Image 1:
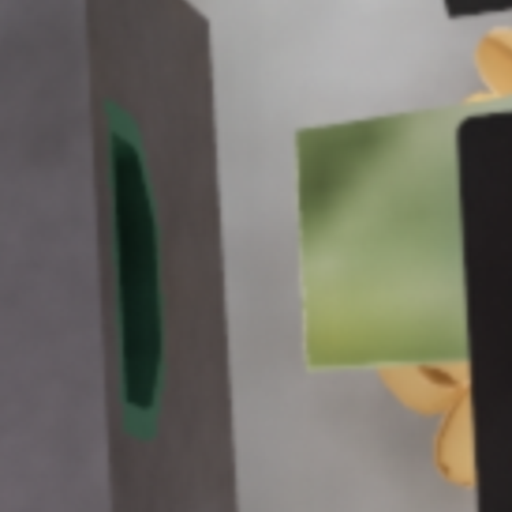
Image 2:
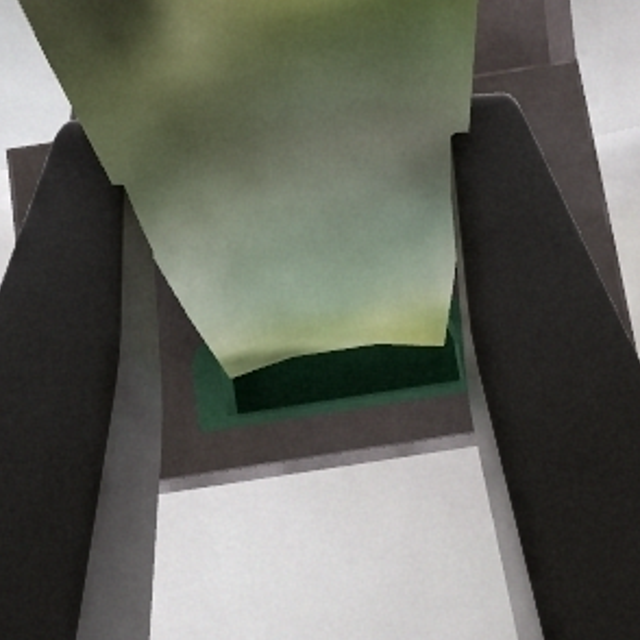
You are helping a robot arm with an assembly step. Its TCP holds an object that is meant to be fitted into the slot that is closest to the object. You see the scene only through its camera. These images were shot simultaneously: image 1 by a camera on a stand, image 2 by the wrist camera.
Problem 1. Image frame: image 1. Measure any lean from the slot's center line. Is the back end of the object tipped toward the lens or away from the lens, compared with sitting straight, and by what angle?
Away from the lens, 10°

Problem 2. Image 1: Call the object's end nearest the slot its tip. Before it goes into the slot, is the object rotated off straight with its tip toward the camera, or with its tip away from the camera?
It's rotated with its tip toward the camera.

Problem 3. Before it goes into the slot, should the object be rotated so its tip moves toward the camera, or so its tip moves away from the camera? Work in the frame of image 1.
It should be rotated so its tip moves away from the camera.

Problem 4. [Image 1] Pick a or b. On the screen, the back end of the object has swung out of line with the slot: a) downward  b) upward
a
